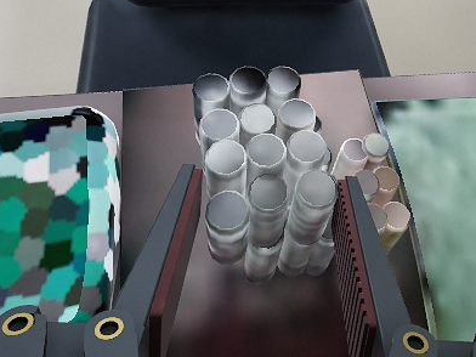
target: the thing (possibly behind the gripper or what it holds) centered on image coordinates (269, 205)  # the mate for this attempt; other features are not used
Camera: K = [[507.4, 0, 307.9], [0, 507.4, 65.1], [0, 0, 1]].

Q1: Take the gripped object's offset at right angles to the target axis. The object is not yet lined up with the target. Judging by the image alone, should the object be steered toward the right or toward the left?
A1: Toward the right
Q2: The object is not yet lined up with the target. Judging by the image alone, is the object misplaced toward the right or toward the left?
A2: Toward the left
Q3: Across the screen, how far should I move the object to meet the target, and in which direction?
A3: 8 mm to the right
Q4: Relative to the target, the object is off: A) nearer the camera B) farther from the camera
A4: A
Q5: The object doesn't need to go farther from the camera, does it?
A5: Yes, it does.
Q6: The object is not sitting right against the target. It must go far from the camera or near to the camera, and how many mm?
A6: Far from the camera, by 10 mm.
